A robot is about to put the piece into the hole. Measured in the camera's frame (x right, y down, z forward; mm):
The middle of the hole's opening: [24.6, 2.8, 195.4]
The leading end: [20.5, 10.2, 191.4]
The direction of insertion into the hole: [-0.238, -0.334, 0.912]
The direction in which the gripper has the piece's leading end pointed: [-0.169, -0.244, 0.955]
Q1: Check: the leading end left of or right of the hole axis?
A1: Left

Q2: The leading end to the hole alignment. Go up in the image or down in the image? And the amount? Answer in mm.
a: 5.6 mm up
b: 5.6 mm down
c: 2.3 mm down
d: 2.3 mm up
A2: a

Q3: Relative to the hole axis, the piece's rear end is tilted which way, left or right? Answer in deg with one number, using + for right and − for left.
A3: -4

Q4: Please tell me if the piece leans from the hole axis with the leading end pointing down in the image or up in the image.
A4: Down
